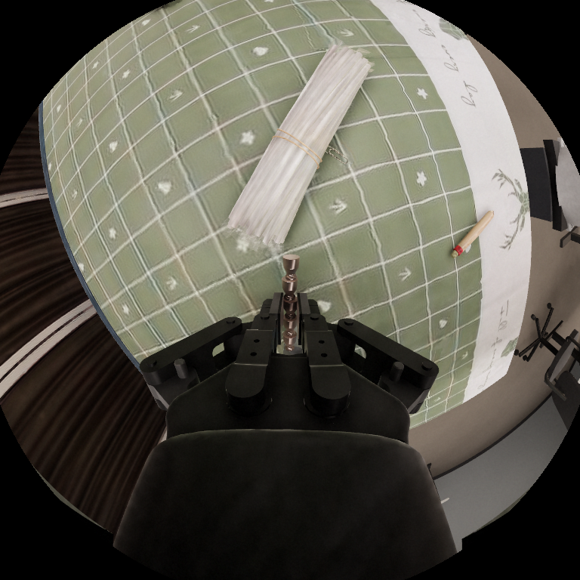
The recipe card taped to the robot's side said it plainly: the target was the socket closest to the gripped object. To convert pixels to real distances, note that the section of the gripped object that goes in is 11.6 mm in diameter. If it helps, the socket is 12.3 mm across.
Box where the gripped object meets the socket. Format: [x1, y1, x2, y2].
[210, 280, 310, 380]
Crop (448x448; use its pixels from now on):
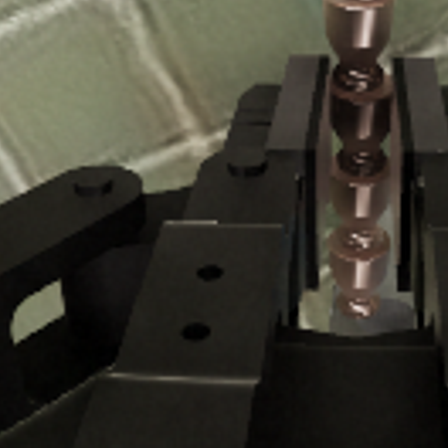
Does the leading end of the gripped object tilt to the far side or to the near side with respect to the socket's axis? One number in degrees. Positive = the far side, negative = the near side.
3
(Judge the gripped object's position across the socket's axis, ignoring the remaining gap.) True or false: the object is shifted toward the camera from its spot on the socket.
True
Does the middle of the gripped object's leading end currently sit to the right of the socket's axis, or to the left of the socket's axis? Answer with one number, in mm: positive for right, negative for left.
-6
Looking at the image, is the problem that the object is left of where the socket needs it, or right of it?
It's left of it.
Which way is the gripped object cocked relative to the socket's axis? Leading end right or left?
Right
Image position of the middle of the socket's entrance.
(386, 317)
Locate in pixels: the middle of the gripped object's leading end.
(358, 306)
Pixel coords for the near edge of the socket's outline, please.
(384, 337)
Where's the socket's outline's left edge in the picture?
(355, 313)
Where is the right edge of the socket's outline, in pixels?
(418, 320)
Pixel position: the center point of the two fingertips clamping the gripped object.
(360, 128)
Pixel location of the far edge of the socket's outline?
(388, 297)
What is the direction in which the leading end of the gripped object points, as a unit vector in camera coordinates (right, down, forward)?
[-0.01, 0.90, 0.43]
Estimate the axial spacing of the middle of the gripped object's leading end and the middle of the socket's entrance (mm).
4 mm
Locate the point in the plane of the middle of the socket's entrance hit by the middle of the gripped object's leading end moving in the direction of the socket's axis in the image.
(356, 321)
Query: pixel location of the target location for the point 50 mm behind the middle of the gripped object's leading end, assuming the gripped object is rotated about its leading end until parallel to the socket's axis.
(385, 66)
